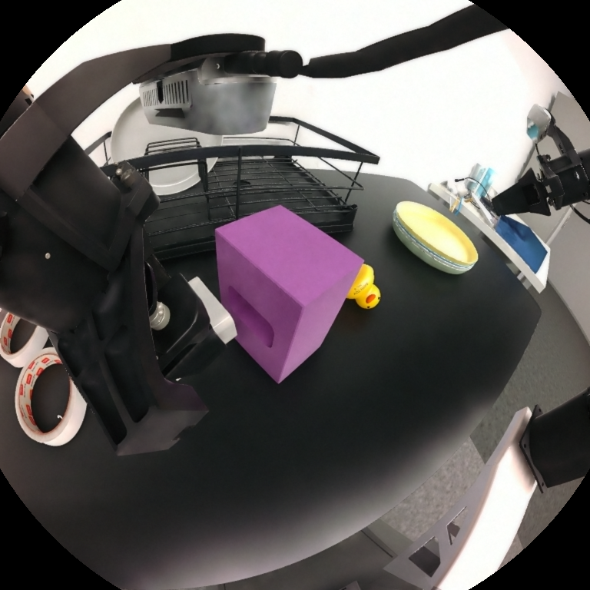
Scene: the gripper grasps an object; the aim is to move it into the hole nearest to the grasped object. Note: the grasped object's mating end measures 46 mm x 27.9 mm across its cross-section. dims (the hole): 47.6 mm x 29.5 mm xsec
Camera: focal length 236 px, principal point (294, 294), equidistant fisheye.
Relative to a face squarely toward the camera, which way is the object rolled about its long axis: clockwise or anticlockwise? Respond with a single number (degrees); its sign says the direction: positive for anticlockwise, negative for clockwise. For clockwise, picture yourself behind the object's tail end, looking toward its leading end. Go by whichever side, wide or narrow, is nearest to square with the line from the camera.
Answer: +33.8
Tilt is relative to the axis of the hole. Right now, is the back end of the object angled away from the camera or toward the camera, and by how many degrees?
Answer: Away from the camera, 5.4 degrees
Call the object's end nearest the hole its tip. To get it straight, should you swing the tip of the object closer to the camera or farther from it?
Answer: farther
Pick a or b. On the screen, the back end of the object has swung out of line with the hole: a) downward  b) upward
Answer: a
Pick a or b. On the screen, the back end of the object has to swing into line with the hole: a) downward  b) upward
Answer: b
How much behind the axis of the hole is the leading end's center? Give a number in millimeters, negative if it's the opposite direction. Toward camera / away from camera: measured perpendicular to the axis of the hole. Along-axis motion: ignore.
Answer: +5.2
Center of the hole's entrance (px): (249, 317)
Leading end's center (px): (216, 305)
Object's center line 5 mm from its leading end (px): (210, 309)
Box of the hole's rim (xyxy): [228, 286, 274, 347]
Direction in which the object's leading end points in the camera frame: [0.71, -0.53, 0.47]
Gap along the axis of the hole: 14.4 mm
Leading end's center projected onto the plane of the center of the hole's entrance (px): (232, 295)
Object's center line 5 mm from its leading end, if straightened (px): (210, 309)
